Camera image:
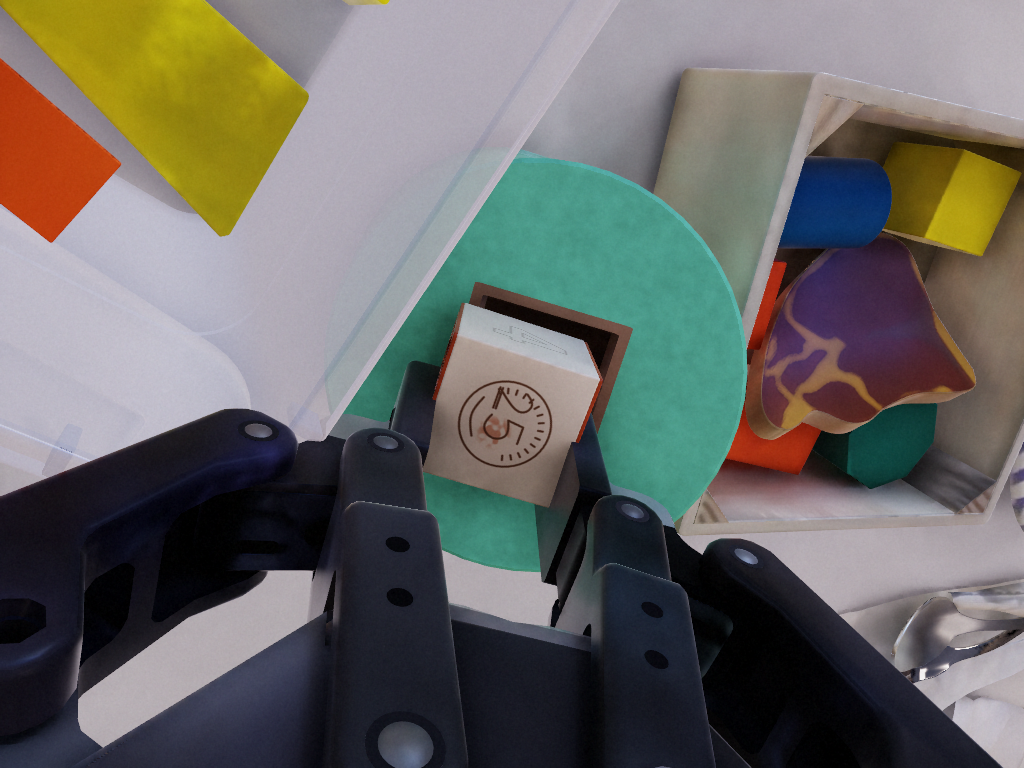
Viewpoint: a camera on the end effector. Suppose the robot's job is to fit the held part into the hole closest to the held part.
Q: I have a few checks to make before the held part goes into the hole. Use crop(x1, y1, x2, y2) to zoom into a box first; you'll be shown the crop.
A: crop(240, 220, 630, 610)
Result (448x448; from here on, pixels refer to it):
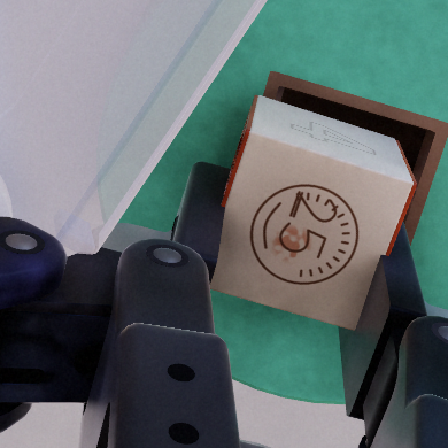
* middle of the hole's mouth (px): x=334, y=182
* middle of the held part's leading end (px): x=303, y=183
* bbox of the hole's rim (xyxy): [237, 84, 435, 275]
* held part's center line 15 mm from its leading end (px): x=305, y=207
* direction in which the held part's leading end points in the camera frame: [-0.03, -0.30, 0.95]
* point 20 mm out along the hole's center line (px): x=329, y=206
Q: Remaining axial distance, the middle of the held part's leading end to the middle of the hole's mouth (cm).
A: Hard to tell when looking along the axis: probably 0.00 to 1.30 cm. A look from the side would settle it.
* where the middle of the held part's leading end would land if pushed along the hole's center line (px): x=304, y=180
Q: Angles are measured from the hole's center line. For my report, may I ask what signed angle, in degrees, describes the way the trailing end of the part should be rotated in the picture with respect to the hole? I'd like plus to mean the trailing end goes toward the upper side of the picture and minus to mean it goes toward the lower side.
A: +5°
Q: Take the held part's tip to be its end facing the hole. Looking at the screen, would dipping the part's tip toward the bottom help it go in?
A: Yes
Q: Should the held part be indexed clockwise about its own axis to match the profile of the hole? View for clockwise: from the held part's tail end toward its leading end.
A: no
